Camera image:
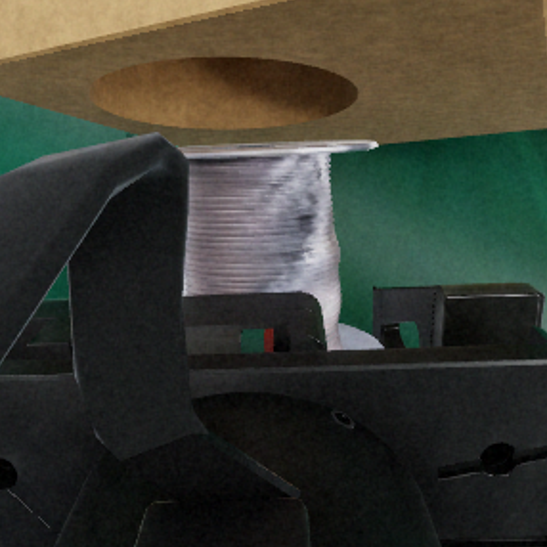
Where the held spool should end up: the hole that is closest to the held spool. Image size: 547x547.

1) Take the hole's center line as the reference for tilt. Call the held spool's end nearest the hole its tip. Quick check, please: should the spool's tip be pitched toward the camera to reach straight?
No
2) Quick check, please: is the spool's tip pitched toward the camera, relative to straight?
Yes
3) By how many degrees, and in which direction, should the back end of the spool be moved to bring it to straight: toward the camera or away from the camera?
12°, toward the camera
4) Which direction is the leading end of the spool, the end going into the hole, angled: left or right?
left
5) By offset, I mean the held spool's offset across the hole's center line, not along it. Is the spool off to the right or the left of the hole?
It's off to the right.
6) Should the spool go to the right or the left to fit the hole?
It should go to the left.
